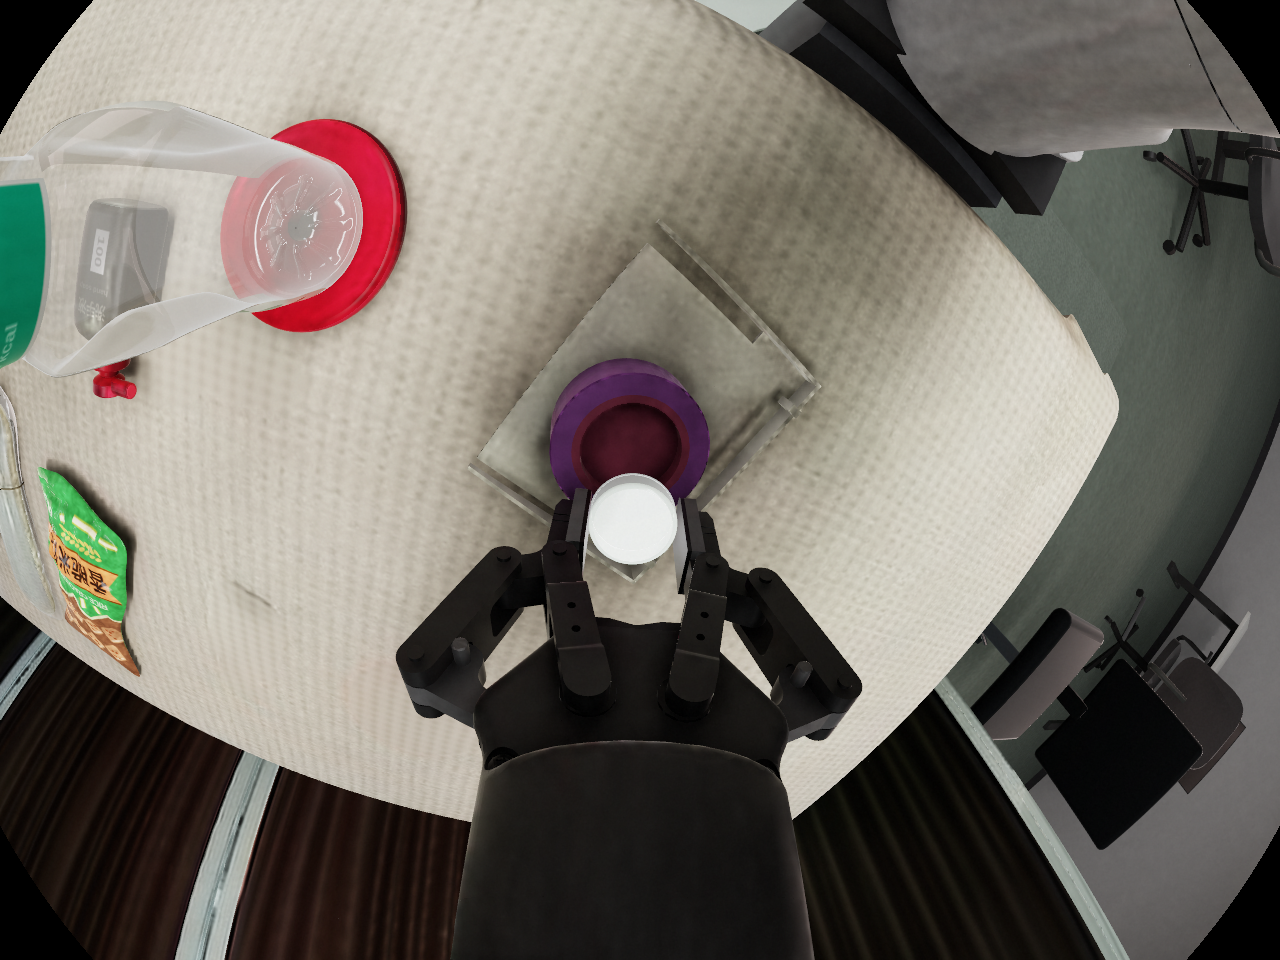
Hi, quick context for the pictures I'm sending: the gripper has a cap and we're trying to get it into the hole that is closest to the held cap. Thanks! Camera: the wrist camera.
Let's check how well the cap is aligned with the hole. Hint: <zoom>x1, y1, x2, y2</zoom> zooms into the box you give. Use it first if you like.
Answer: <zoom>470, 340, 830, 700</zoom>
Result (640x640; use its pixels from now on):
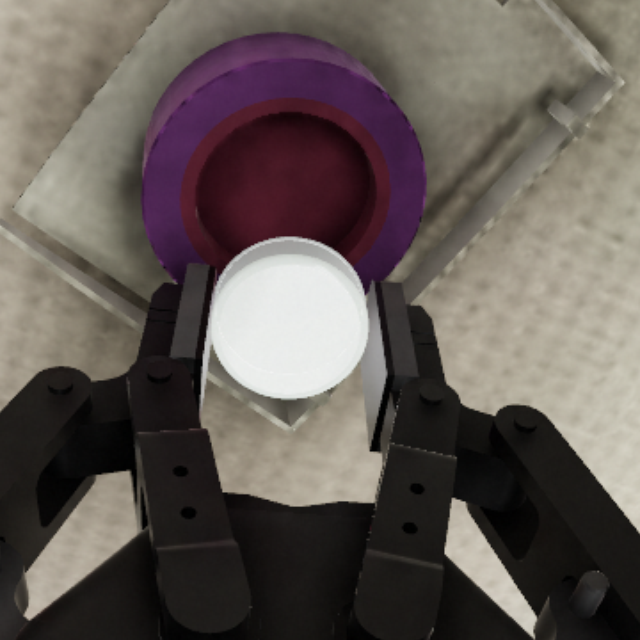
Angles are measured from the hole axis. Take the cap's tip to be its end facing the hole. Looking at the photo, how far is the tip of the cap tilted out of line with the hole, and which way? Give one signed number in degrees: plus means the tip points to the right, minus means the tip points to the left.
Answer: 5°
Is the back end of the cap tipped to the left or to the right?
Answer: left
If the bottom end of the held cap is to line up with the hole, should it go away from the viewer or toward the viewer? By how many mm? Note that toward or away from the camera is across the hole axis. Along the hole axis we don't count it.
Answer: toward, 26.2 mm
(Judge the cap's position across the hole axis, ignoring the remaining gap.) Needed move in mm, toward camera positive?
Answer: 26.2 mm
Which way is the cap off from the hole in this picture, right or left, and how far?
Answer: Left, 6.6 mm
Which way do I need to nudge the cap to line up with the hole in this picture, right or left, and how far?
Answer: Right, 6.6 mm
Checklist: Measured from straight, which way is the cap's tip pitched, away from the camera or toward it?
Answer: The tip is pitched 9° away from the camera.
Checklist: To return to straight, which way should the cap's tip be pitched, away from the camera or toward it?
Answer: The tip should be pitched 9° toward the camera.
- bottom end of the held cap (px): (289, 309)
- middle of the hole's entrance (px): (286, 199)
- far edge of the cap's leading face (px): (307, 375)
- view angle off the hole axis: 24°
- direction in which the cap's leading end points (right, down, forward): [-0.02, -0.33, 0.94]
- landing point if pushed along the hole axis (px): (286, 300)
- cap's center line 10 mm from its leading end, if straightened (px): (294, 330)
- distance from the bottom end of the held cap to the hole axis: 27.1 mm
